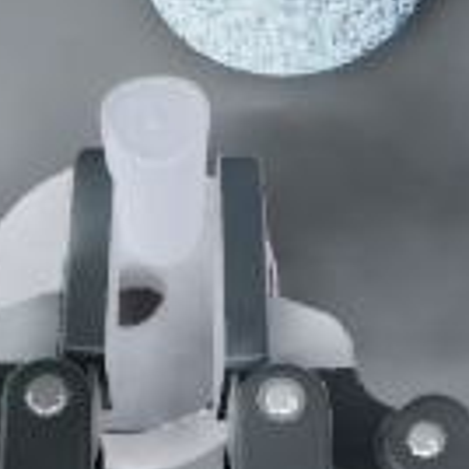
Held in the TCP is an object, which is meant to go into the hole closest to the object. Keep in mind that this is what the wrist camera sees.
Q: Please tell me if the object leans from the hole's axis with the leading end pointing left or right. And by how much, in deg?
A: Left, 1.6 degrees

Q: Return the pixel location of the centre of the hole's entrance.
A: (124,284)

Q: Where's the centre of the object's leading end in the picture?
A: (159,225)

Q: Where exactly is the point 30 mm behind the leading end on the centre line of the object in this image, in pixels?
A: (156,132)

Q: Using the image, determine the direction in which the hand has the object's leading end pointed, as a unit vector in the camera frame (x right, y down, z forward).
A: [0.01, 0.43, 0.90]

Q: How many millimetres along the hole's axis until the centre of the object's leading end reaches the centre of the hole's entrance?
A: 21 mm

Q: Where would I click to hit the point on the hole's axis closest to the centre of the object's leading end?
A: (115,236)

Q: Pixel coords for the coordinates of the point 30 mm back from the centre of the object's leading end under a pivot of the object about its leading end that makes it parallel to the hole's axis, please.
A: (149,128)

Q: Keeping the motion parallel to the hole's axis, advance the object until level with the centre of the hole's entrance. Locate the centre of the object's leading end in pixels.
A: (164,274)
